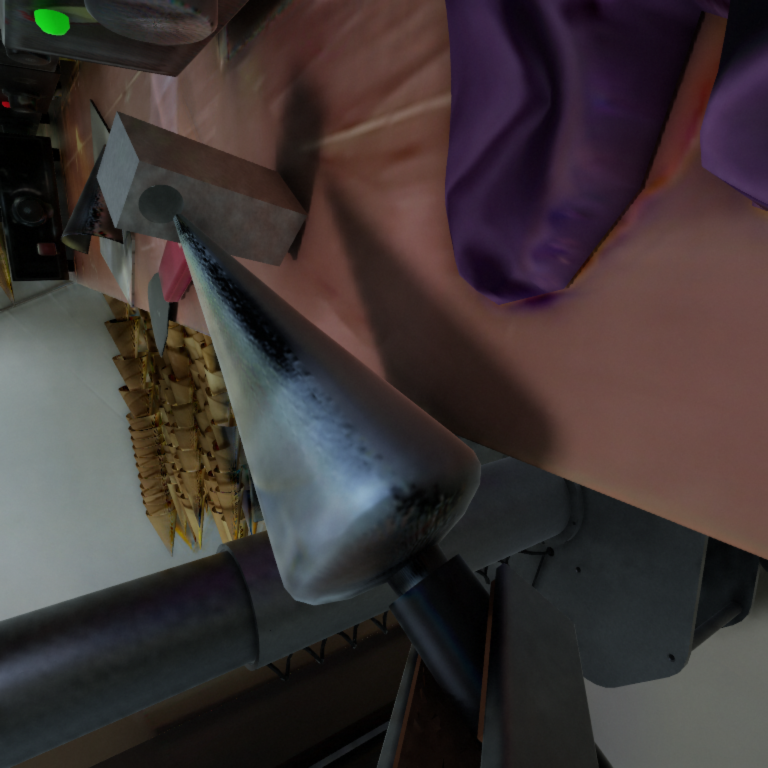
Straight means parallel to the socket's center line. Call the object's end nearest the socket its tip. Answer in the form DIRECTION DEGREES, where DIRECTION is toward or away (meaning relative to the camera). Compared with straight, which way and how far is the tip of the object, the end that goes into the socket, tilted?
toward 9.9
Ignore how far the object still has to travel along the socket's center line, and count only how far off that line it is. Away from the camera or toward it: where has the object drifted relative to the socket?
Away from it
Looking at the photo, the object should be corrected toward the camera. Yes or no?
Yes
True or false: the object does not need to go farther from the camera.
True
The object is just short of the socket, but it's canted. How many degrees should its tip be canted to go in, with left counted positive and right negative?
-6.8°
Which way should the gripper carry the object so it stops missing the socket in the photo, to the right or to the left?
It should carry it to the left.
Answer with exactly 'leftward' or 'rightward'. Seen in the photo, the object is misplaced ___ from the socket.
rightward
